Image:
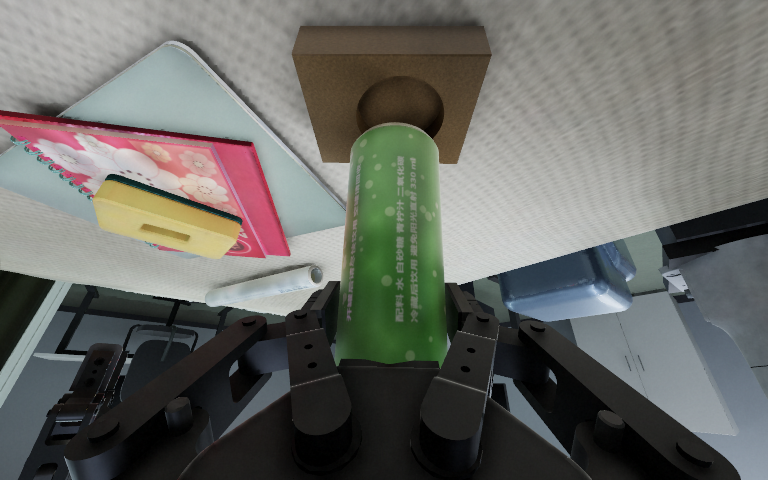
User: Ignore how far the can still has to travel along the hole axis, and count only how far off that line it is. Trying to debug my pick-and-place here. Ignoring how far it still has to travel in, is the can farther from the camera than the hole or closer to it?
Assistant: Farther
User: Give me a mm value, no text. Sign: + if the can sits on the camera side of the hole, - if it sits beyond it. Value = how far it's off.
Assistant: -7.7
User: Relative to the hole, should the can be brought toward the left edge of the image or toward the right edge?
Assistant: It should be brought toward the right edge.
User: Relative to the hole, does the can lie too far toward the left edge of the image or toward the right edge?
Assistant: It lies too far toward the left edge.
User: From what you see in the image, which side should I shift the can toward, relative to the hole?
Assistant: The right
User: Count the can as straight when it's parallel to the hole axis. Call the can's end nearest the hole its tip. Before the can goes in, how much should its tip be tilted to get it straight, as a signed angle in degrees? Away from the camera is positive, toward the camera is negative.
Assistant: +9°
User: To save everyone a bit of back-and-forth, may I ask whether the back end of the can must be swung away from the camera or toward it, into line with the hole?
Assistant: Toward
